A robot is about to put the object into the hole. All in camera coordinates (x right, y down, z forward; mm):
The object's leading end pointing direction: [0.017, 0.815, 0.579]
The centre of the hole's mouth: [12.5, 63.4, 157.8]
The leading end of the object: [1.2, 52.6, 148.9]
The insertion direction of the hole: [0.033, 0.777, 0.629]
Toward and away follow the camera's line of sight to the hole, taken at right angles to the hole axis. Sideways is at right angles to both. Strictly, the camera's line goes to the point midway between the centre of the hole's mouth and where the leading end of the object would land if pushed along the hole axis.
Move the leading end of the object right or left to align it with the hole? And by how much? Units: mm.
11 mm right
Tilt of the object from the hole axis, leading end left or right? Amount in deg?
1° left
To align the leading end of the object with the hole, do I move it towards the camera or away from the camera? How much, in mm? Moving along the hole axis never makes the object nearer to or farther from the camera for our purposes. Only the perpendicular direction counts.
0 mm
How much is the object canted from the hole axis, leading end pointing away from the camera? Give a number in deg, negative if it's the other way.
-4
